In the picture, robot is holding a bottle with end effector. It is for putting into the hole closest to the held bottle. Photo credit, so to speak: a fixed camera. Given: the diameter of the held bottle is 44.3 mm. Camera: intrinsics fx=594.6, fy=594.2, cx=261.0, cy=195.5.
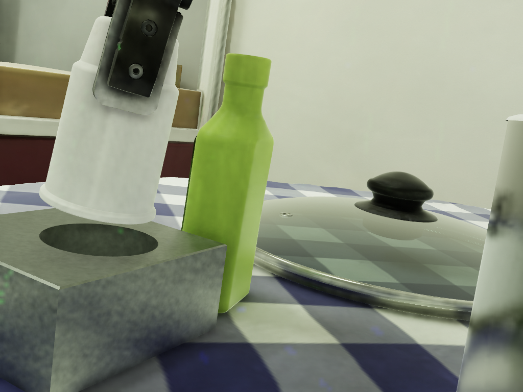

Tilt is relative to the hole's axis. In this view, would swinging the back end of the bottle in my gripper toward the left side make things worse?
No

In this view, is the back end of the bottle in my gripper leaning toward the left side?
No

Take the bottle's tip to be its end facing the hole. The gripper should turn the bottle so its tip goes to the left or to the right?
So the tip goes to the right.

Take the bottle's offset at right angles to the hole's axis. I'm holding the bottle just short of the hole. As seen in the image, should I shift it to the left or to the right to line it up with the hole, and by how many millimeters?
To the right, 2 mm

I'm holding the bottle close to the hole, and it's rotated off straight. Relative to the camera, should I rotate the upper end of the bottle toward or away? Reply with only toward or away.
away
